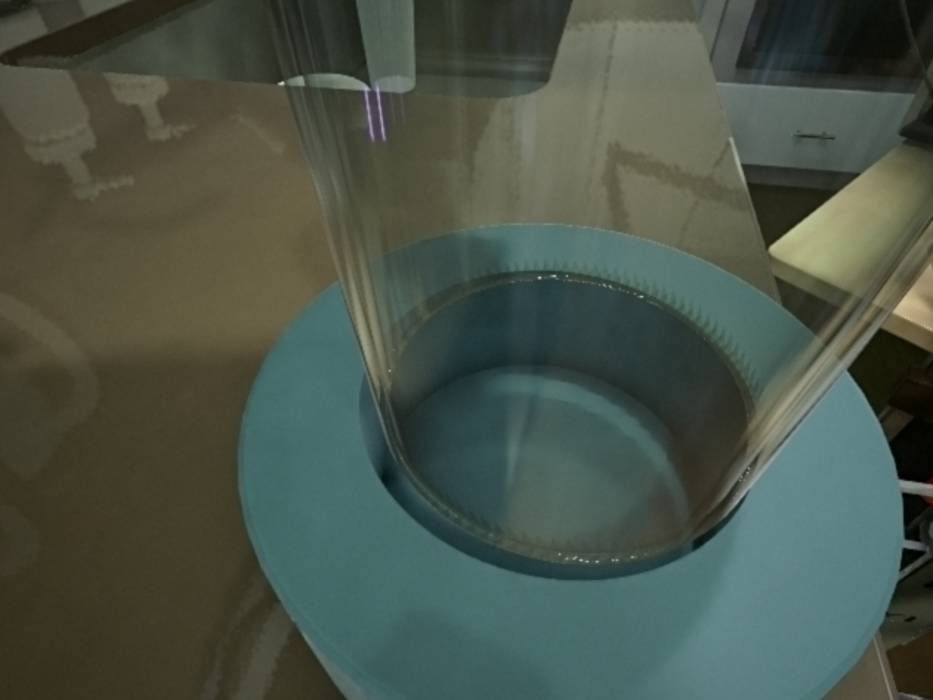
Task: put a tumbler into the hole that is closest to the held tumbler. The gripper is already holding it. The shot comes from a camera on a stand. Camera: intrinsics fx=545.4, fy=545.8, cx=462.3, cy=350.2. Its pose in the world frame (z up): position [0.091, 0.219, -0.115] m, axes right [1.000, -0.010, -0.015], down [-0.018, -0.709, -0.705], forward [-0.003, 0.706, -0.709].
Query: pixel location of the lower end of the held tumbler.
(562, 387)
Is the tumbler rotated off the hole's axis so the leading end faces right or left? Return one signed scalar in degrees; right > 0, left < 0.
0.3
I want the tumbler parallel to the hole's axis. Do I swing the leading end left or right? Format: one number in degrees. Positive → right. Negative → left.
-0.3
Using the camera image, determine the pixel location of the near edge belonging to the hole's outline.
(520, 573)
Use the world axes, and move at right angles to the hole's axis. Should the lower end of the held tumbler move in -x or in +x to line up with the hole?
-x
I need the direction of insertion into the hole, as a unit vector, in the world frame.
[0.00, 0.00, -1.00]
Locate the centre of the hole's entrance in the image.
(552, 386)
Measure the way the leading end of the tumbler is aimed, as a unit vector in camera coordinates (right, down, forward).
[0.02, 0.71, 0.71]
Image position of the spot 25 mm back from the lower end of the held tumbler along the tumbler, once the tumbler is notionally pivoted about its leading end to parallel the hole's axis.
(582, 276)
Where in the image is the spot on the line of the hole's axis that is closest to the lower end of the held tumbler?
(554, 376)
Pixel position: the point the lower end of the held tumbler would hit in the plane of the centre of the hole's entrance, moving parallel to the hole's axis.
(560, 398)
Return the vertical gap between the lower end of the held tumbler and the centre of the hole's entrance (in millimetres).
2.9
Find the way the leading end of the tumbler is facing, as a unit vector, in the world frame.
[0.00, 0.00, -1.00]
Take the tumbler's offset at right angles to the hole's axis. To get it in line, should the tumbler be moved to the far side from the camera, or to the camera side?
To the far side from the camera, 2.4 mm.
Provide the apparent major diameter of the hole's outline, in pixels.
404
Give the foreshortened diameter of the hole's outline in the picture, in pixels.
305
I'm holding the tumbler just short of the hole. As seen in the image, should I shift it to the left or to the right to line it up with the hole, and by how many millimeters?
To the left, 1.8 mm
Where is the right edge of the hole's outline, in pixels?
(758, 422)
